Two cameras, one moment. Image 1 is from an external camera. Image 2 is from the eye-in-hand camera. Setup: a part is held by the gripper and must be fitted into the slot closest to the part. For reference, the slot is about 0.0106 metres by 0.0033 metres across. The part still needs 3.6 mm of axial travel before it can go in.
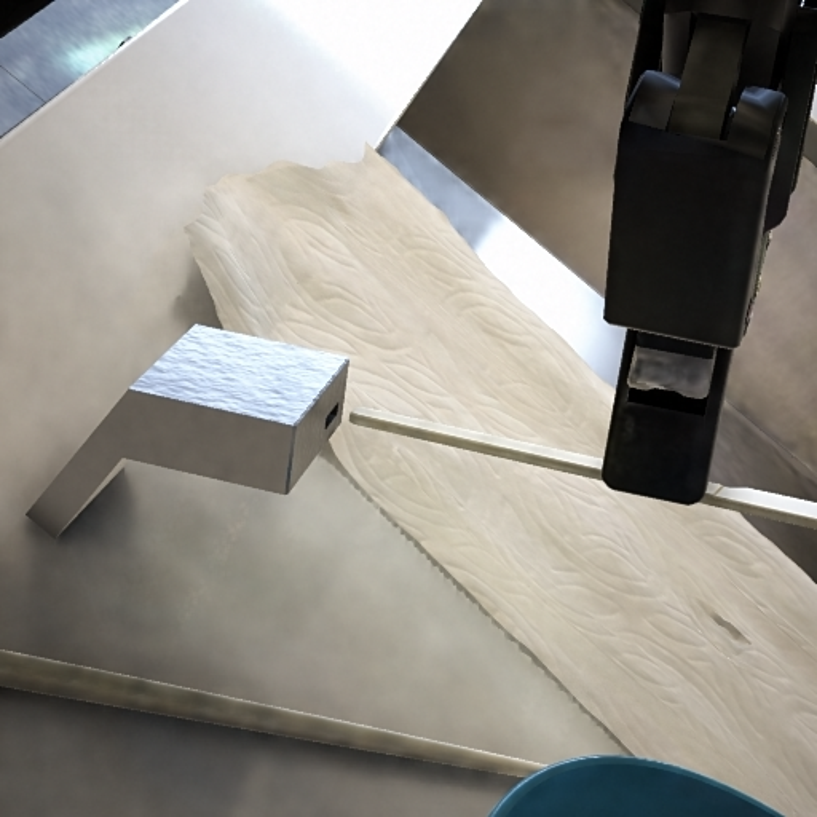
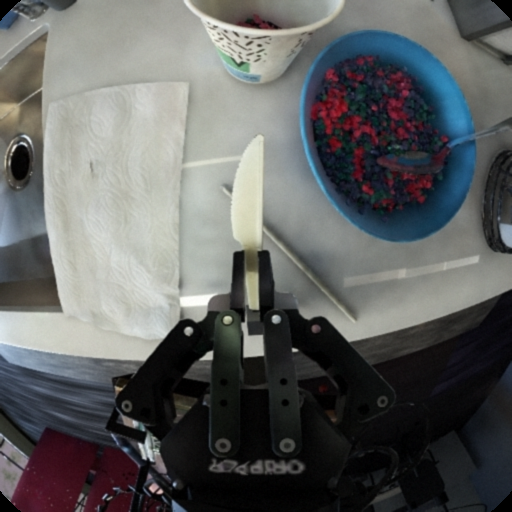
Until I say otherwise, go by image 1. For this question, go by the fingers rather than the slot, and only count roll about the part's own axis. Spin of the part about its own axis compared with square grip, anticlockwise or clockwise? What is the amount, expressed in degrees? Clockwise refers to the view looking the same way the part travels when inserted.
clockwise, 8°

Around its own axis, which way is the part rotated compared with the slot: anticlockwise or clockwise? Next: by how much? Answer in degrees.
clockwise, 10°

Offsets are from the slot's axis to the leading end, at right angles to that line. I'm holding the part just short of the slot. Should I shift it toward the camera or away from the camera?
I should shift it toward the camera.

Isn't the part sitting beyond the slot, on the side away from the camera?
Yes

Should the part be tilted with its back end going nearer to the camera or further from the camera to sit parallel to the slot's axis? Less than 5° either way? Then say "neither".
neither

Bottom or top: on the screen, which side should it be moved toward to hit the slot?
bottom

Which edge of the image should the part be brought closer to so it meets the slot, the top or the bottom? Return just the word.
bottom
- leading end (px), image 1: [351, 414]
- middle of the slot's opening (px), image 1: [331, 415]
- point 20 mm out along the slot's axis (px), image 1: [419, 435]
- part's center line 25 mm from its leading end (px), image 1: [460, 438]
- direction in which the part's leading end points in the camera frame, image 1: [-0.96, -0.21, 0.17]
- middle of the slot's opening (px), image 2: [258, 310]
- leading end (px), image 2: [254, 308]
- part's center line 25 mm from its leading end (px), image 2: [254, 294]
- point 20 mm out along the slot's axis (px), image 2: [258, 299]
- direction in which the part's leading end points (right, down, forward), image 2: [0.01, 0.62, 0.79]
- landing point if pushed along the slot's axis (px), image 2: [254, 310]
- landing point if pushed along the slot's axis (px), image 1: [335, 410]

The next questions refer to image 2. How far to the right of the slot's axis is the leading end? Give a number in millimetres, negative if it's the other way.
-3

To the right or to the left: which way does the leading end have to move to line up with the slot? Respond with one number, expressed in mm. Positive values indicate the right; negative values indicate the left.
+3
